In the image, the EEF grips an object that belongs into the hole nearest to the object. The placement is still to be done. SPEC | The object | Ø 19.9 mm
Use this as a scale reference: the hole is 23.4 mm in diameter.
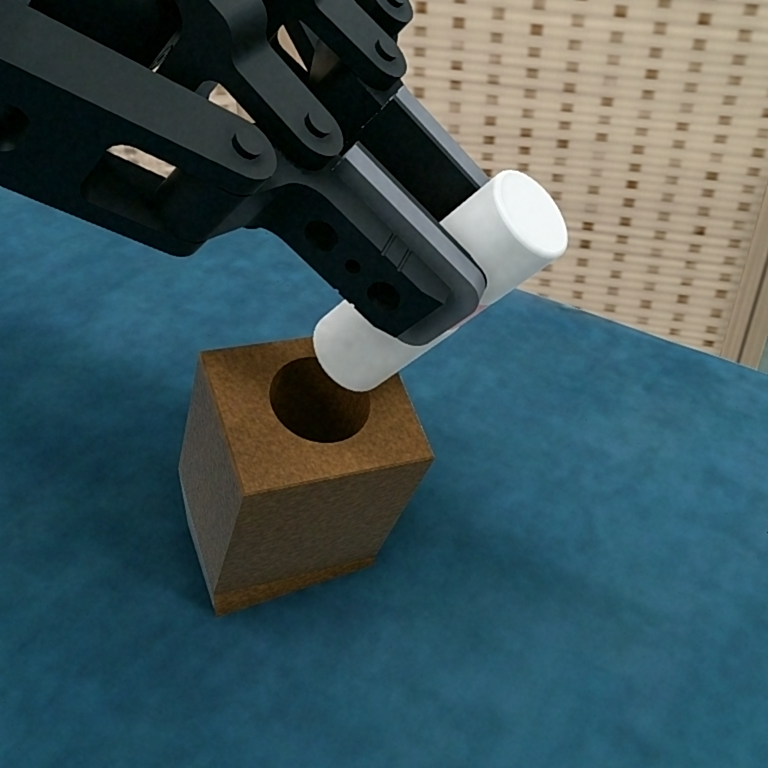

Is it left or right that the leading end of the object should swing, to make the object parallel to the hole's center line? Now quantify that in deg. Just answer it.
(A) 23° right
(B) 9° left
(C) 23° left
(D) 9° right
A

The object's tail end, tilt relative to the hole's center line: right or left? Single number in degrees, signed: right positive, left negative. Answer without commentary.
23

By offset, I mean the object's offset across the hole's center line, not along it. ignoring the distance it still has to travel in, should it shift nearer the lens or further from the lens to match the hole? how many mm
nearer the lens, 11.4 mm

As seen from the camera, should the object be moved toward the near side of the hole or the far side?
near

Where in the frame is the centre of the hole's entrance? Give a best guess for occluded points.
x=320, y=398

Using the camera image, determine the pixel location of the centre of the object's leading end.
x=346, y=354

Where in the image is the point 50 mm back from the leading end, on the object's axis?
x=497, y=239

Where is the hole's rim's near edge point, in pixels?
x=304, y=439

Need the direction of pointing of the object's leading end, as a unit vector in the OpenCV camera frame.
[-0.62, 0.43, 0.66]

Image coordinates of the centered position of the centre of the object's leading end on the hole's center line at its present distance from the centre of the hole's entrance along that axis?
x=324, y=388

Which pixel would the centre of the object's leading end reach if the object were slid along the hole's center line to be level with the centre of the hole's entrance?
x=342, y=364
